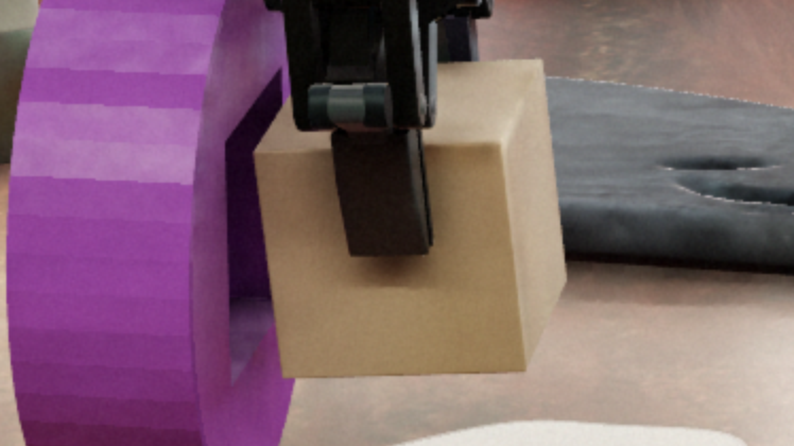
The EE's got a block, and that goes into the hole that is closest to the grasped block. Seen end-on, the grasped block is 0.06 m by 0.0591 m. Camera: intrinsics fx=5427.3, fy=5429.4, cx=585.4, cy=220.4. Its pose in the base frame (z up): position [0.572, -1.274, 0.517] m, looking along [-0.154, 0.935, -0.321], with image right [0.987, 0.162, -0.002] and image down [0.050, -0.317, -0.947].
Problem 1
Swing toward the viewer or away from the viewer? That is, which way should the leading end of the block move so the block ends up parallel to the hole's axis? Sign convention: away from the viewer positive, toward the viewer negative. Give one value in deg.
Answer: -2
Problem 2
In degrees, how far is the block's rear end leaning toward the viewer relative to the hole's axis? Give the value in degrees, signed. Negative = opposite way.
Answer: 2
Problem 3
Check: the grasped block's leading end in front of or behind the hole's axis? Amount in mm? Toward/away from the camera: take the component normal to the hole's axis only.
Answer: Unclear from this view: somewhere between 5.0 mm in front and 6.0 mm behind. A closer look or another angle would help.
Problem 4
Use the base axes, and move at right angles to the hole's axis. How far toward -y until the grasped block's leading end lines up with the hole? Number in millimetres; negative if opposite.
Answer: 1.2
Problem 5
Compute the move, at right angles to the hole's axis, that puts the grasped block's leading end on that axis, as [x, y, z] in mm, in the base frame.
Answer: [0.0, -1.2, -0.7]
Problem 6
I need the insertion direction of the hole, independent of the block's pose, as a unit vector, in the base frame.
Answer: [-1.00, 0.00, 0.00]
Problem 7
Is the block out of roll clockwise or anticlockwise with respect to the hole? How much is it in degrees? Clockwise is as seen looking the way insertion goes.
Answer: anticlockwise, 3°
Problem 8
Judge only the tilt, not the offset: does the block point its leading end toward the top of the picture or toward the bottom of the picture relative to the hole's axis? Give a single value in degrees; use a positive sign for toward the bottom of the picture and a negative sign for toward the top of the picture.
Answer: 5
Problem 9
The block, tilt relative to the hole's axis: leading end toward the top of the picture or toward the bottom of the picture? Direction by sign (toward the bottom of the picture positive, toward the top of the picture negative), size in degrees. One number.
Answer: 5
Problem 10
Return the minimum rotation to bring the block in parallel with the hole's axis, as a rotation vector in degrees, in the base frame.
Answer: [0, 5, 0]
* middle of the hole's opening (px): (256, 224)
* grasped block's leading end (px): (293, 221)
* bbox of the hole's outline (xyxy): [224, 64, 286, 388]
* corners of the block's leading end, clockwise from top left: (305, 67), (332, 288), (281, 380), (251, 151)
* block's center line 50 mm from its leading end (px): (492, 215)
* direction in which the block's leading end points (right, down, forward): [-0.98, 0.03, 0.19]
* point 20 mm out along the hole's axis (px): (336, 228)
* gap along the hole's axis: 9.0 mm
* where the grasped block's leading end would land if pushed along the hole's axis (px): (257, 220)
